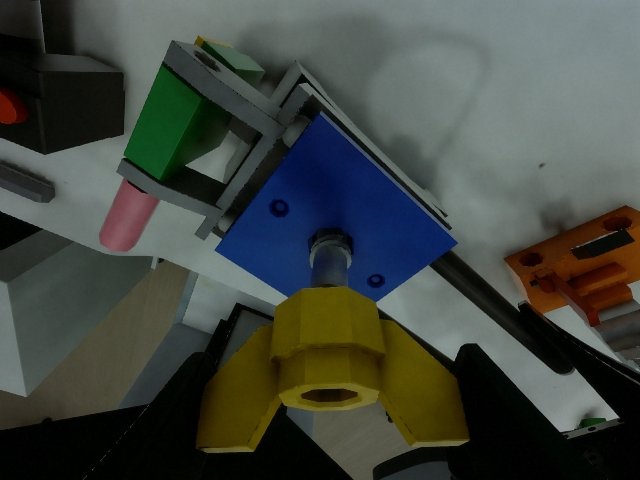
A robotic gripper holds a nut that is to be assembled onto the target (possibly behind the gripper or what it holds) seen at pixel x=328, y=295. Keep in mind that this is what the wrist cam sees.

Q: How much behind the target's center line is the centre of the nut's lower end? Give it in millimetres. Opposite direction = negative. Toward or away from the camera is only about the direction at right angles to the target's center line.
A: -2.9
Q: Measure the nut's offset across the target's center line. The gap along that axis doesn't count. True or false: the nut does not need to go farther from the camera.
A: False
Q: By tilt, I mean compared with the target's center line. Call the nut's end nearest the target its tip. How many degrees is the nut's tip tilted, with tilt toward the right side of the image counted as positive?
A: -5°
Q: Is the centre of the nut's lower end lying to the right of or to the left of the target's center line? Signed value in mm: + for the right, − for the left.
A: -0.3
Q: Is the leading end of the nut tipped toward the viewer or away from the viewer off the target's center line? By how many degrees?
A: 14° toward
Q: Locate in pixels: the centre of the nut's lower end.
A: (326, 313)
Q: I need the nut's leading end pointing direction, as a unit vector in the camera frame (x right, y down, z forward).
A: [-0.02, -0.71, 0.70]
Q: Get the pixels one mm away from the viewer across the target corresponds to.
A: 1.8
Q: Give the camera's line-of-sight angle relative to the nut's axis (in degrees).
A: 61
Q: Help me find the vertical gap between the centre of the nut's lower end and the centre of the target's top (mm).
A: 12.4
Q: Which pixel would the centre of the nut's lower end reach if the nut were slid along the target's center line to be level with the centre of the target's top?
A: (327, 289)
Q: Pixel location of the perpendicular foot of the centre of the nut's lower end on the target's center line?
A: (326, 319)
